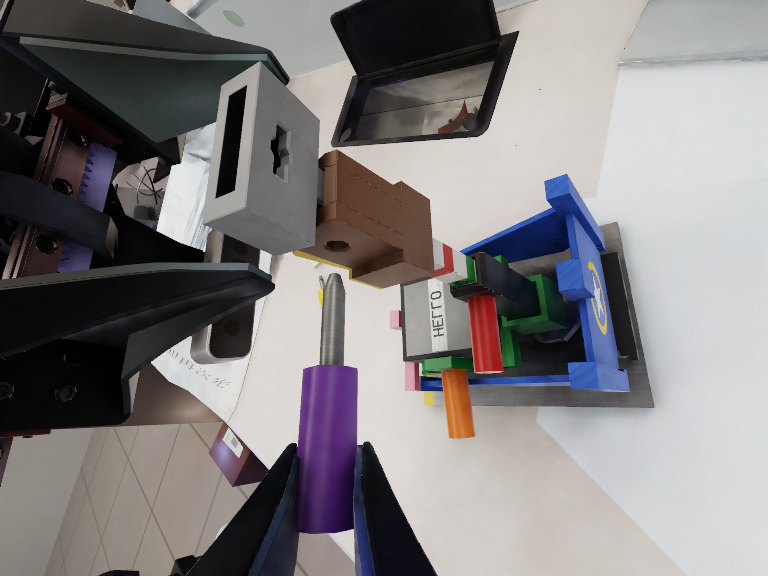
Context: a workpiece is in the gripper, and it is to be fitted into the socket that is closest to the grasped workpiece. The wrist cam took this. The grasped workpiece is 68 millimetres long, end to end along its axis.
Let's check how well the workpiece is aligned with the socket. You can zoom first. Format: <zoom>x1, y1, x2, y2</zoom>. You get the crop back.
<zoom>250, 200, 430, 380</zoom>
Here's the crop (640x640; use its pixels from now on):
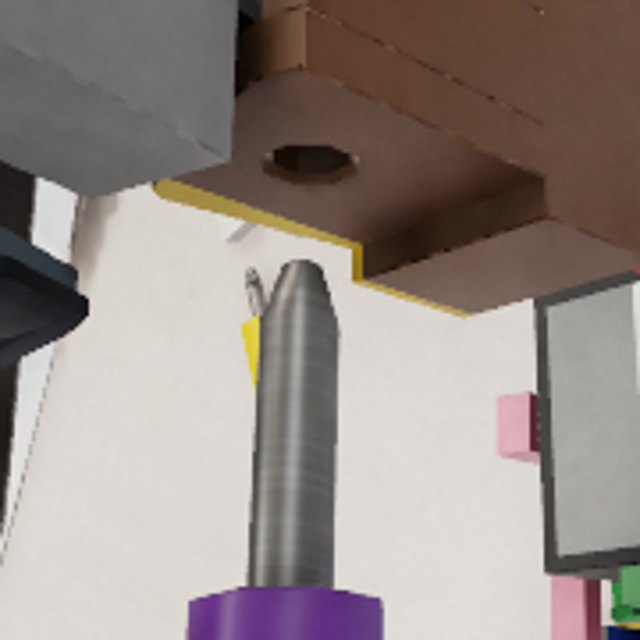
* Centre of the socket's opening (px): [310, 164]
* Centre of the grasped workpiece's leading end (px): [302, 266]
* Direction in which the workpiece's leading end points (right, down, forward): [-0.02, -0.92, 0.40]
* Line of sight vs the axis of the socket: 66°
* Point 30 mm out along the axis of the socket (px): [304, 481]
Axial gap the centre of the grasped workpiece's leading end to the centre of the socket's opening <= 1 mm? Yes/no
No
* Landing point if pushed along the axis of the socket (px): [304, 150]
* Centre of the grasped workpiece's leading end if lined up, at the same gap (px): [308, 277]
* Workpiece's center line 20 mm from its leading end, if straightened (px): [297, 489]
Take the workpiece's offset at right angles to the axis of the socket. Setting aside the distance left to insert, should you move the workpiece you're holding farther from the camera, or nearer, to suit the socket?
Farther
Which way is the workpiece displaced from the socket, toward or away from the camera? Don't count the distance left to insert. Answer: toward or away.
toward
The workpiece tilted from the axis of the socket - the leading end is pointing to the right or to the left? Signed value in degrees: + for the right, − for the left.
1
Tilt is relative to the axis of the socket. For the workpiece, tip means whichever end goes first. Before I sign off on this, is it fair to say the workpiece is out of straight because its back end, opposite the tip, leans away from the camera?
No
